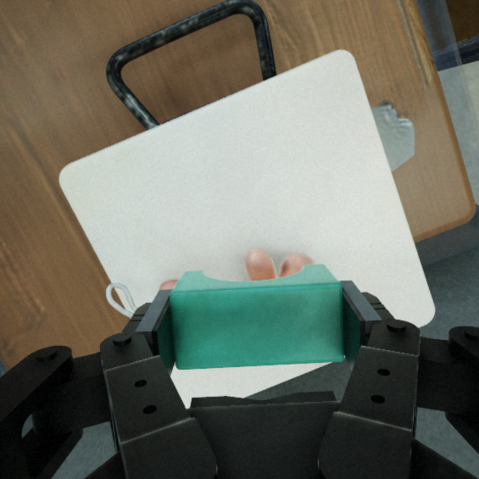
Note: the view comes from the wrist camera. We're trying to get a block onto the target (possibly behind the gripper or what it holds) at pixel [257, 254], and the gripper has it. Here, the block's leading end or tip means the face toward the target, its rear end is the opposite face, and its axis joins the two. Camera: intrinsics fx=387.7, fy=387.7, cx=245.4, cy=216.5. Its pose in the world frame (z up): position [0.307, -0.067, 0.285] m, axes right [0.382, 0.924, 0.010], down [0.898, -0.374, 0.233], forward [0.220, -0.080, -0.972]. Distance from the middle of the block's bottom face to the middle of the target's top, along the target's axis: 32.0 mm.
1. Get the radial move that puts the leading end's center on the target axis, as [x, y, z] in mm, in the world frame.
[-7.5, 5.4, 0.0]
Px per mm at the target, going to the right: 2.0
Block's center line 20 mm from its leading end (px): (257, 317)
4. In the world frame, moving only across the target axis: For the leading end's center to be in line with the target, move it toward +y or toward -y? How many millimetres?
+y, 5 mm
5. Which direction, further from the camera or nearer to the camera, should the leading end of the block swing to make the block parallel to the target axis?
Nearer
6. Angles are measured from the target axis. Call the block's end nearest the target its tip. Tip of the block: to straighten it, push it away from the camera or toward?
Toward
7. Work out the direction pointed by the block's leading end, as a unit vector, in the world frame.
[0.11, -0.04, -0.99]
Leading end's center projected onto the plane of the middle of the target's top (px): (253, 271)
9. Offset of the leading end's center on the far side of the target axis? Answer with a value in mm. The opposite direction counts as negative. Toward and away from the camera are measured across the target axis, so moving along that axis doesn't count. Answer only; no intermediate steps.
9
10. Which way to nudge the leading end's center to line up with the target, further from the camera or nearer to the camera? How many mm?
Nearer, 9 mm
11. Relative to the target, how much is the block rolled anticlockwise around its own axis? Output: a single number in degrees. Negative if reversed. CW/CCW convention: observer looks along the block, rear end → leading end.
-19
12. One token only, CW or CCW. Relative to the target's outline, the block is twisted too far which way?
CW
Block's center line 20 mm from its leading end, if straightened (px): (257, 323)
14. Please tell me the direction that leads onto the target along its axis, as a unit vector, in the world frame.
[0.00, 0.00, -1.00]
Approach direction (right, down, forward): [-0.01, -0.23, 0.97]
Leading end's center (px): (255, 300)
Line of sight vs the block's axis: 19°
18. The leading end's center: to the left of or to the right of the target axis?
Left
